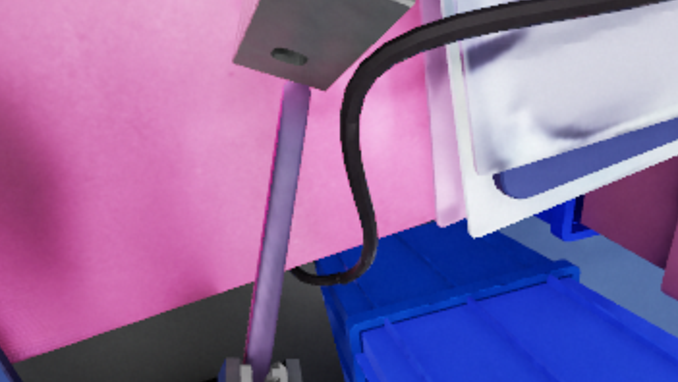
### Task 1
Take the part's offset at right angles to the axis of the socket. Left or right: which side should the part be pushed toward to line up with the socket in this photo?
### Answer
left
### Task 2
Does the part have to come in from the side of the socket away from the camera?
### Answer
Yes
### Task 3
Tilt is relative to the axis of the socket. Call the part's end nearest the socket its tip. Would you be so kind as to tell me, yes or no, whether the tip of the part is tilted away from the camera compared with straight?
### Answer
No
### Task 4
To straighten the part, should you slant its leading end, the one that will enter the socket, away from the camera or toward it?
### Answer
away
